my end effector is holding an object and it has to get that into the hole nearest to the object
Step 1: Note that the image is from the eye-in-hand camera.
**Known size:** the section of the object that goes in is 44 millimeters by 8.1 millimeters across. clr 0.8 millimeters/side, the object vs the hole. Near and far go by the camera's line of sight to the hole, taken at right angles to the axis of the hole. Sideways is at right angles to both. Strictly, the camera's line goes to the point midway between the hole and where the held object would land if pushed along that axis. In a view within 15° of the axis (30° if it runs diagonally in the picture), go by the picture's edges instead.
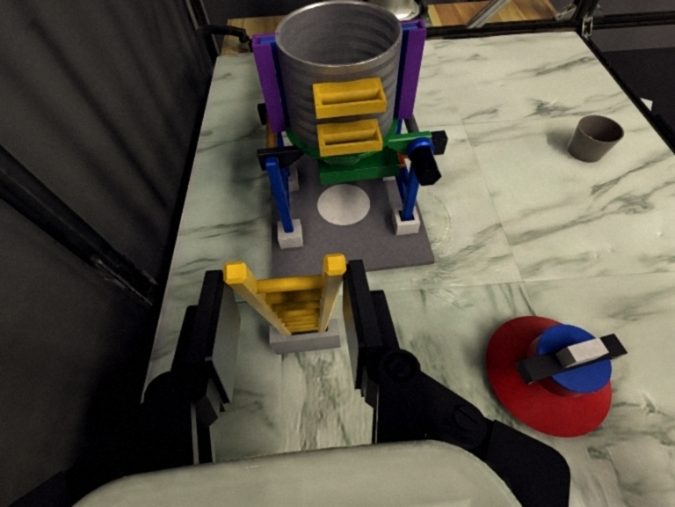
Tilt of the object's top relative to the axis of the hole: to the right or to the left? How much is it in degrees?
0 degrees

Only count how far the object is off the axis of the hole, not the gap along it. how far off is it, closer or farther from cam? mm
closer, 2.3 mm

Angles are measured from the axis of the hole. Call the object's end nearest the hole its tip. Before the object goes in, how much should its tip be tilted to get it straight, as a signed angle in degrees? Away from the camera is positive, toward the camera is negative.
-16°

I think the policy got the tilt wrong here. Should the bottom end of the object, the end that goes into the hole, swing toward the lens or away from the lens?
toward

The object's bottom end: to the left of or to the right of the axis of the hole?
Left
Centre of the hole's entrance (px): (306, 329)
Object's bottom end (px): (304, 330)
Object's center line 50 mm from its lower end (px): (303, 325)
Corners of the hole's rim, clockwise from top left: (285, 327), (327, 322), (328, 331), (285, 336)
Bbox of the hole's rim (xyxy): [285, 322, 328, 336]
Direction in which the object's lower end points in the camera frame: [-0.06, 0.30, 0.95]
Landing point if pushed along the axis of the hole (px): (305, 332)
